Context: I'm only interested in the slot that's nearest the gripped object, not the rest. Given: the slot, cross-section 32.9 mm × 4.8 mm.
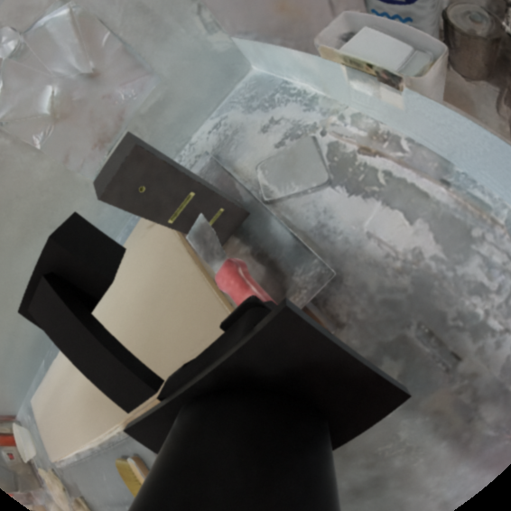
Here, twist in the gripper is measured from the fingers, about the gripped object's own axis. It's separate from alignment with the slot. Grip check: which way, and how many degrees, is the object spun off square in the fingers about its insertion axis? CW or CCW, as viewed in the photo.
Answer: CCW 11°

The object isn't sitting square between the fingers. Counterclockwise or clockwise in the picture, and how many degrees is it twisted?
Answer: Counterclockwise, 11°

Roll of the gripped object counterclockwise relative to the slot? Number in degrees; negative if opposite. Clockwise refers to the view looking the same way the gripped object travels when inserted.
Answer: +11

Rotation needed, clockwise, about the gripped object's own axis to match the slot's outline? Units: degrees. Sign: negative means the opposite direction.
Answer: +11

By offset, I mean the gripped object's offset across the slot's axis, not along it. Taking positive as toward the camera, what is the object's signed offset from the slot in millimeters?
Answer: -3.0 mm

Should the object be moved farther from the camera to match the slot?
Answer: No

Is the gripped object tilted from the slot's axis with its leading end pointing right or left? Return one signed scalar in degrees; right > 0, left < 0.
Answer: +1

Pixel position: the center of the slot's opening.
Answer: [181, 207]

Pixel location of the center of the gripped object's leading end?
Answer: [193, 225]

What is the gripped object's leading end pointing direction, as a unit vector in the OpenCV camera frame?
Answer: [-0.56, -0.52, 0.65]

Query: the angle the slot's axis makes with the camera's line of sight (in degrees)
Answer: 45

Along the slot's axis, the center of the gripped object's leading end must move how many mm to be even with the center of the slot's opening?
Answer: 24.3 mm

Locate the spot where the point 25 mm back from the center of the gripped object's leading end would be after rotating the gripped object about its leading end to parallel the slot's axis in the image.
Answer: [206, 243]

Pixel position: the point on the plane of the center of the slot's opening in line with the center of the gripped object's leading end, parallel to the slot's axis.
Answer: [182, 209]
